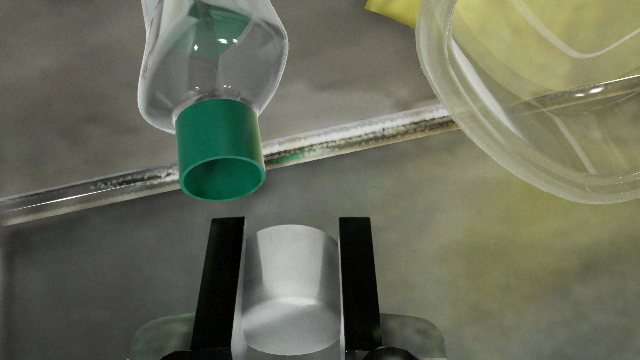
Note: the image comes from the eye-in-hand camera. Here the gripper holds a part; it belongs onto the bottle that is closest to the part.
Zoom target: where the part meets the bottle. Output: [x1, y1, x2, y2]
[130, 80, 410, 360]
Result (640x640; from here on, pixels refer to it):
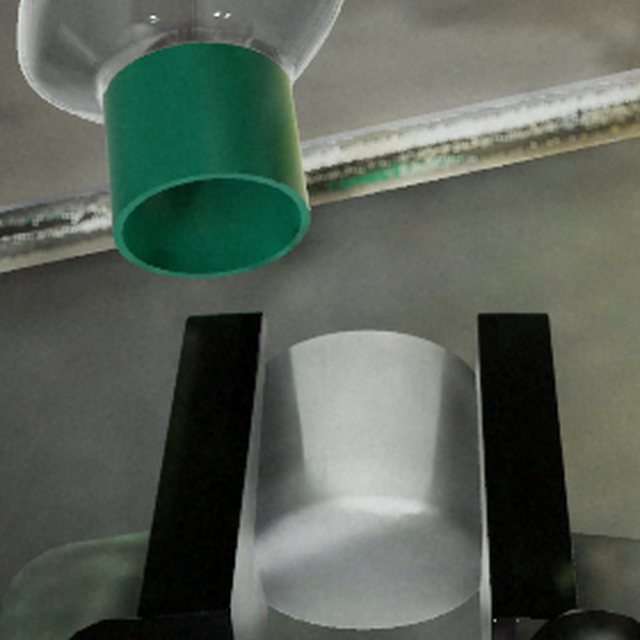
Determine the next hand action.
Swing the part's back end 7° right and 10° away from the camera, pivoting on its leading end. Move the part 12.7 mm left. Then slide it straight on.
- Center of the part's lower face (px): x=365, y=401
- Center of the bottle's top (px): x=212, y=228
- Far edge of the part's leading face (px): x=368, y=467
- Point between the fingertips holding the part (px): x=368, y=400
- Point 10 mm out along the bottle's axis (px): x=222, y=313
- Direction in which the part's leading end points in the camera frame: [-0.03, -0.75, 0.66]
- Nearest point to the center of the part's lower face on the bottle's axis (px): x=234, y=418
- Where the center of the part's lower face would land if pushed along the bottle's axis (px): x=335, y=213
